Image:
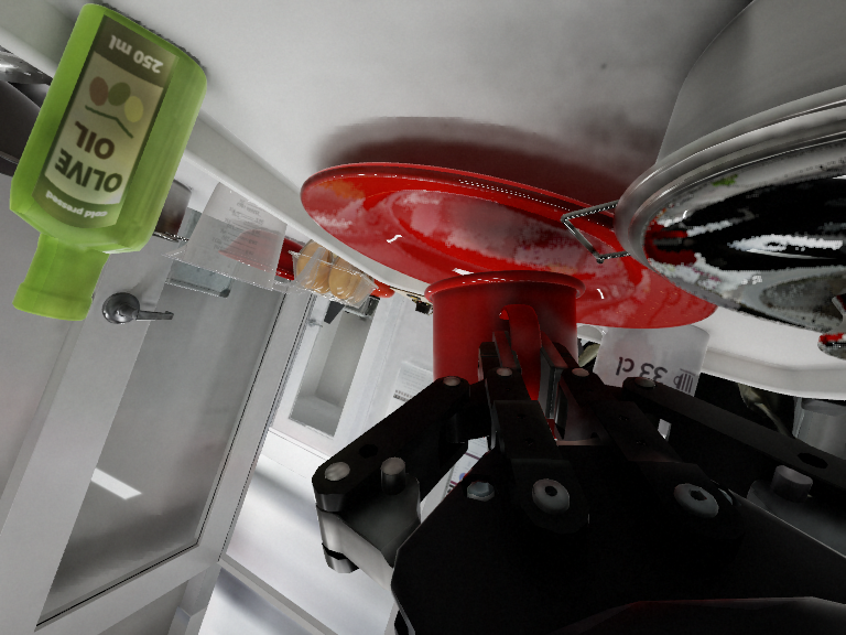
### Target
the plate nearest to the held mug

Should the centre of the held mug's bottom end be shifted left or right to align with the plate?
Left

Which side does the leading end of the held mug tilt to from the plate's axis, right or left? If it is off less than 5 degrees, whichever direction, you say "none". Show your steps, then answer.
Leading end at (501, 287)
20 mm back along its center line: (501, 321)
If it were straight, that would be at (491, 319)
The difference has a component of 10.5 px right
At about 1.72 px/mm, that's 10.5 / 1.72 = 6.1 mm
Its tail end leans asin(6.1 / 20) = 18° that way, so its leading end points left
Answer: Left

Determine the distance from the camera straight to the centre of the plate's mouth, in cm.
26.0 cm

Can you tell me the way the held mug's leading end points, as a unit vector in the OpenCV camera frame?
[0.01, -0.99, 0.12]

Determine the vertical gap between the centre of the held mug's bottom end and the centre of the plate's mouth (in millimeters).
15.0

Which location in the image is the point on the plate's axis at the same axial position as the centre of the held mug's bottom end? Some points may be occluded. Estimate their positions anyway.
(483, 293)

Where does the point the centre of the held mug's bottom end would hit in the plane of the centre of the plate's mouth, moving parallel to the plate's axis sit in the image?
(508, 264)

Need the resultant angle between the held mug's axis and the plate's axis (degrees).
18
